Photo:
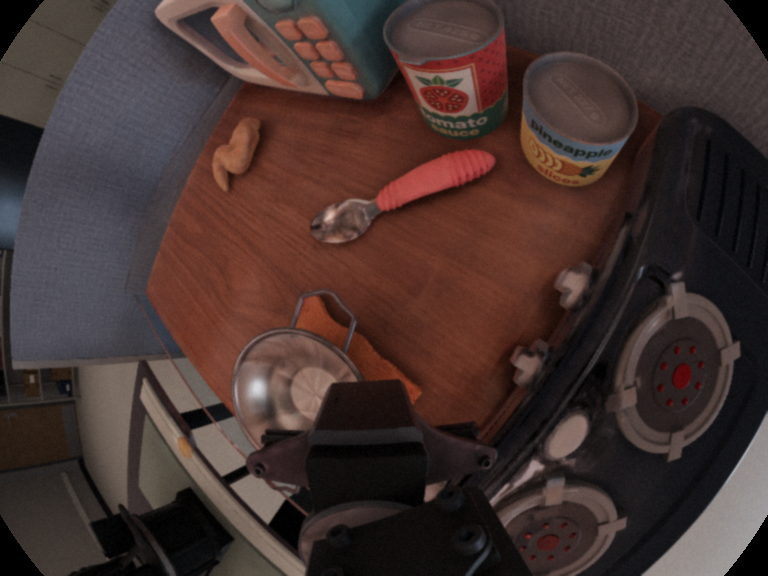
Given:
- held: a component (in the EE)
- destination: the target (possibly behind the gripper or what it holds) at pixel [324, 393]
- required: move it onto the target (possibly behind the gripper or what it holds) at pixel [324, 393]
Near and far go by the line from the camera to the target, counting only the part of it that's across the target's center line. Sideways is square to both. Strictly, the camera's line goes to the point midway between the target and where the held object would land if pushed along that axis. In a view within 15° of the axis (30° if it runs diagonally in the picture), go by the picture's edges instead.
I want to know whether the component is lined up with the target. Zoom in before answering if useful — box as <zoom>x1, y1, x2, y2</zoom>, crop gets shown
<zoom>170, 220, 480, 530</zoom>
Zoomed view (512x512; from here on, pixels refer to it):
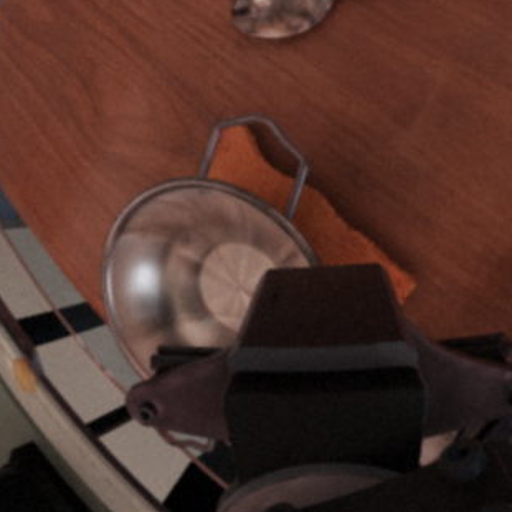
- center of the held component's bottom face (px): x=241, y=288
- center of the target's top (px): x=255, y=286
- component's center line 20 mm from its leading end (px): x=218, y=304
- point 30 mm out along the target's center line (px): x=214, y=304
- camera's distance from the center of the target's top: 22.1 cm
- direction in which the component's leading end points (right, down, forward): [0.23, 0.00, 0.97]
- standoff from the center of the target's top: 9 mm
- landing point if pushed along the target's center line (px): x=253, y=283
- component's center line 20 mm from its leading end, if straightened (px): x=213, y=300
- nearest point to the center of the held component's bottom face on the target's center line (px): x=243, y=291
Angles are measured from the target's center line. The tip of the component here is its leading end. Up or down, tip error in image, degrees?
Up 7°
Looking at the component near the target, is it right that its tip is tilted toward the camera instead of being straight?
No
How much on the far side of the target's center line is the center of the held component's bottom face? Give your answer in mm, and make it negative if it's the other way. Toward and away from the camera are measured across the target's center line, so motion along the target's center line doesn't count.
0
